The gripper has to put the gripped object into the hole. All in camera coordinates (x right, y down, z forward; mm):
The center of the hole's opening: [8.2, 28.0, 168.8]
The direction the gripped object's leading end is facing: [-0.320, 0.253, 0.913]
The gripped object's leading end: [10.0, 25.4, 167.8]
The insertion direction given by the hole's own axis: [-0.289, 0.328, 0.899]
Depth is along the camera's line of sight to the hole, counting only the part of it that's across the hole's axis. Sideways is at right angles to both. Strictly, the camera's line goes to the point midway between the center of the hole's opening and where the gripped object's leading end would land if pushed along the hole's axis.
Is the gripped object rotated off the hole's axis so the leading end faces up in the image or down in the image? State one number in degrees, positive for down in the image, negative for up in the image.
-4.7
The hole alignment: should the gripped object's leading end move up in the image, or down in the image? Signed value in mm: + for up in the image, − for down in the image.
-1.2
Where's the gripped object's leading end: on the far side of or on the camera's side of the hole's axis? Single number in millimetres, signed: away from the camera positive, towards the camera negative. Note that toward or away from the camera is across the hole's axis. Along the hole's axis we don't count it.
2.1
